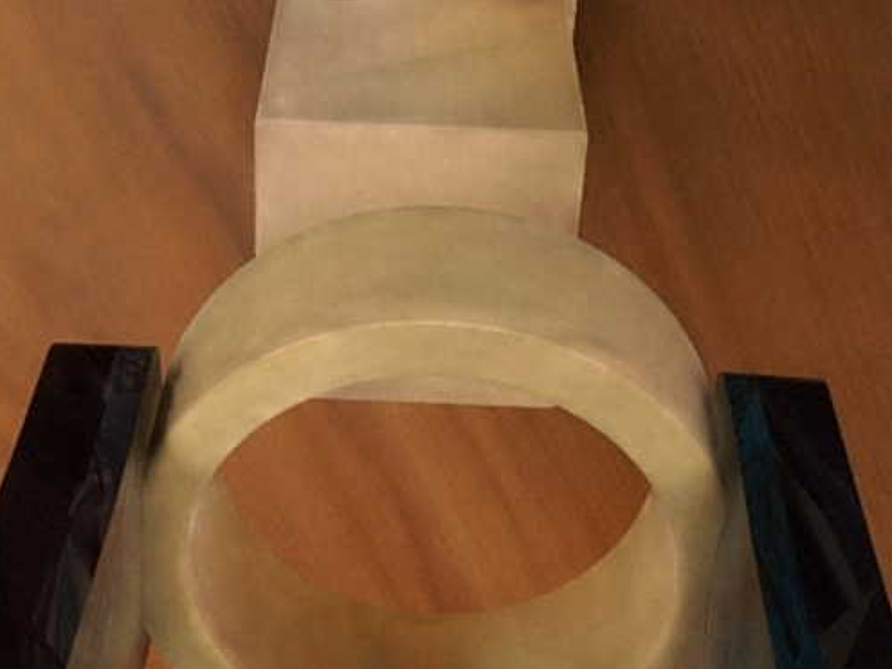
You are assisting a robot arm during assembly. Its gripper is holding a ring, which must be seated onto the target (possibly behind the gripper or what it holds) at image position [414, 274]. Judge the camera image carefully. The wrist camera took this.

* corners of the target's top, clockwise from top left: (251, 121), (591, 133), (560, 411), (255, 399)
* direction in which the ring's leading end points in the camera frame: [0.06, -0.56, 0.83]
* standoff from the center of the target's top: 28.8 mm
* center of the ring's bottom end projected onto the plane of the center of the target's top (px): (434, 244)
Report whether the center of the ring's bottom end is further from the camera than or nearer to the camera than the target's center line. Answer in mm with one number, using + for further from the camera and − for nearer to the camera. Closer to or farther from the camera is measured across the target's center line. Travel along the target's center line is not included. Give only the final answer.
-3.0
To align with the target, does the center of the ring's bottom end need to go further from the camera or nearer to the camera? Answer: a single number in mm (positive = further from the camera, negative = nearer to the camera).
3.0
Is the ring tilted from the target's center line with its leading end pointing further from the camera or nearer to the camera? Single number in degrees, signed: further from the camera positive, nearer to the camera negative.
0
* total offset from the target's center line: 3.5 mm
